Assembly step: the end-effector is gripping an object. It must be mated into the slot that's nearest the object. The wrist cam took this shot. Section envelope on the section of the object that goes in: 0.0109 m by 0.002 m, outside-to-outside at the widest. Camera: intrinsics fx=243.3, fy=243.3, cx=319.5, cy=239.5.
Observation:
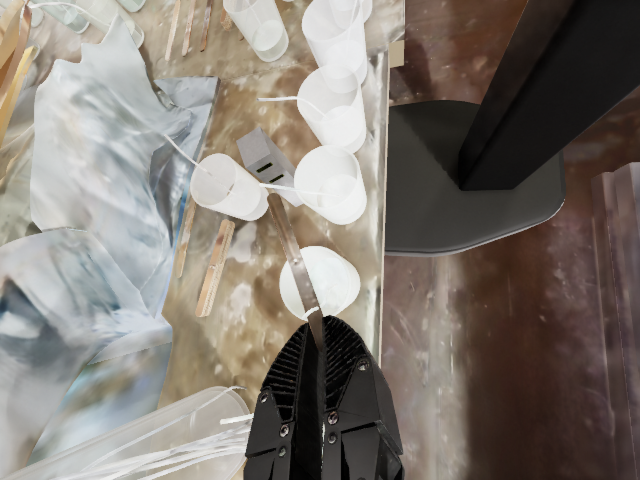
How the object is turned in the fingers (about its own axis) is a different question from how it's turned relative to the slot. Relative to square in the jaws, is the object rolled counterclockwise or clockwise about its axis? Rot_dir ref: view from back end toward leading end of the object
clockwise

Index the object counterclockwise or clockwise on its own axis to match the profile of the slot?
counterclockwise

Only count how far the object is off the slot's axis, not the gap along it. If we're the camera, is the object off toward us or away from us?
away from us

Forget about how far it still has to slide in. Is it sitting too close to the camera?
No

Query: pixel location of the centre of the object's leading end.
[271, 193]

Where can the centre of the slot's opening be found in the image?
[264, 167]

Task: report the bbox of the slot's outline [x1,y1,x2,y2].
[256, 162, 272, 172]

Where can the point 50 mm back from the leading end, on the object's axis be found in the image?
[291, 250]

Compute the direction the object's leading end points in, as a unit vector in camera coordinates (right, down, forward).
[-0.35, -0.89, 0.29]

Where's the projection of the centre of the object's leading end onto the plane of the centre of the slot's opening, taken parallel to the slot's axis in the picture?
[263, 170]

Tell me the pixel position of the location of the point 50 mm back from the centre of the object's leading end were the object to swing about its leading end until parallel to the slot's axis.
[292, 249]
